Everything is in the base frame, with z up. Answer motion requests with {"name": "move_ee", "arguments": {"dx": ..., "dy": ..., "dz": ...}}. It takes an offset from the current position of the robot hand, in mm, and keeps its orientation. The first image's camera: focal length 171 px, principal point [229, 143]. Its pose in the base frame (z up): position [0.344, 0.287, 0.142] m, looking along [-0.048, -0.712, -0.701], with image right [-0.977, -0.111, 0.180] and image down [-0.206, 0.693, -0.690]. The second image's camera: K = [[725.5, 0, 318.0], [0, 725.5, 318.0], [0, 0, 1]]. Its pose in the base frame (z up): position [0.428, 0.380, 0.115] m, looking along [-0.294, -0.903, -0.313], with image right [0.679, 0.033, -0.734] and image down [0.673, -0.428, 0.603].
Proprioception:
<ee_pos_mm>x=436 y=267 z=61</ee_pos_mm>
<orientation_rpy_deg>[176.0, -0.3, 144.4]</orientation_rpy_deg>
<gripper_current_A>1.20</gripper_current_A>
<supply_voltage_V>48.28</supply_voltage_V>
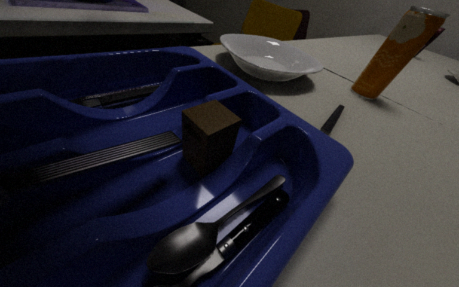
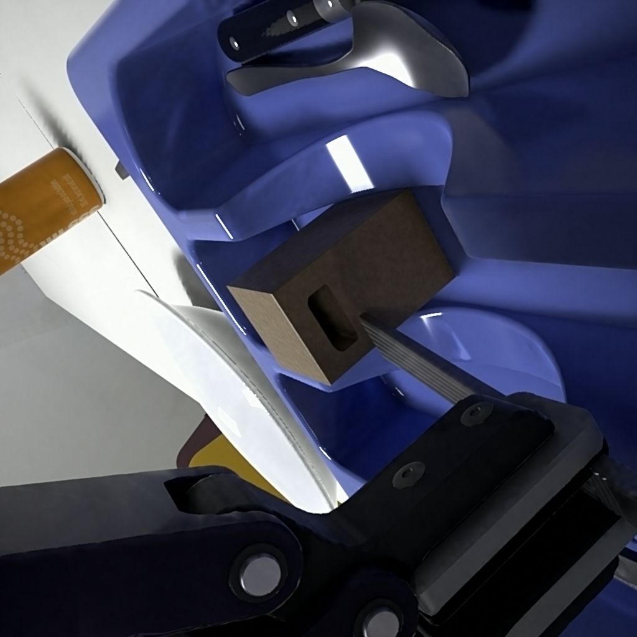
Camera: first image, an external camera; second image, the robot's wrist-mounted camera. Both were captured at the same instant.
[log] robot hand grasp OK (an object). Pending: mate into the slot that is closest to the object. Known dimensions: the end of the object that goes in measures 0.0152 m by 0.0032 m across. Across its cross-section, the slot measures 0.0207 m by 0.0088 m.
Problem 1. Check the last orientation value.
[176.0, -0.3, 144.4]

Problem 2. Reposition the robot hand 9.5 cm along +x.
{"name": "move_ee", "arguments": {"dx": 95, "dy": 0, "dz": 0}}
